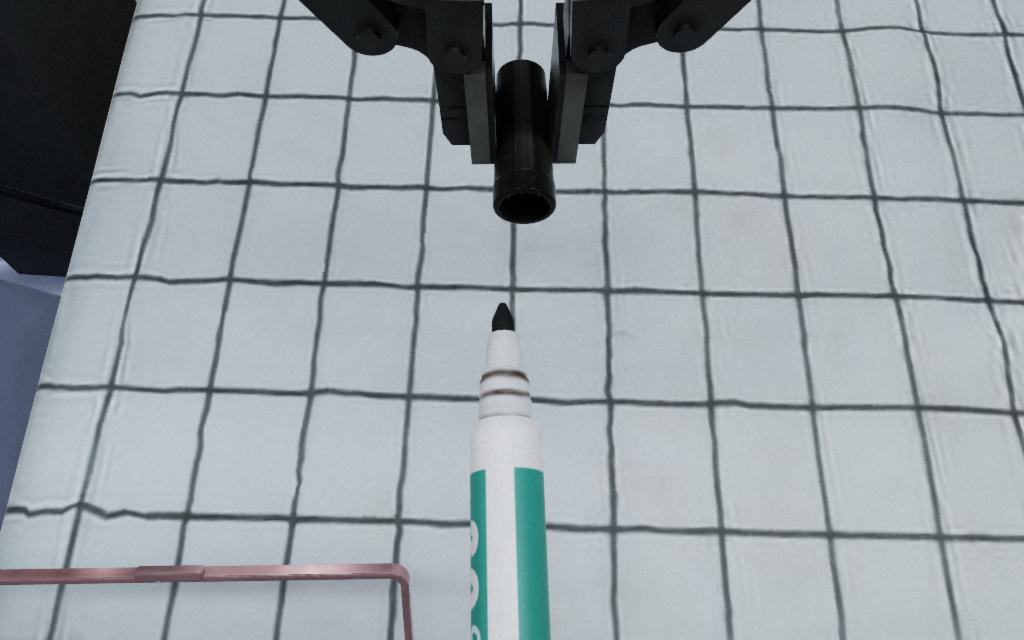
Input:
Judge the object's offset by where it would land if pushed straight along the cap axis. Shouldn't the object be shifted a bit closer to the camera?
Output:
No
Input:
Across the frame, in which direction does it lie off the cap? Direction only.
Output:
left
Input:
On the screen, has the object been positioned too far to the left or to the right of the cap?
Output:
It has been positioned too far to the left.
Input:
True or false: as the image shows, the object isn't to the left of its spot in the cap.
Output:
False
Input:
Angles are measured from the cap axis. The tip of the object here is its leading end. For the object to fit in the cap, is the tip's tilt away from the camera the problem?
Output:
No
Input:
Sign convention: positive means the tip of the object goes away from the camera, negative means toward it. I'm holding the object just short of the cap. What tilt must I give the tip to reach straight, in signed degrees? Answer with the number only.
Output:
4
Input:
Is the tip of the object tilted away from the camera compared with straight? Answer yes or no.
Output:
no
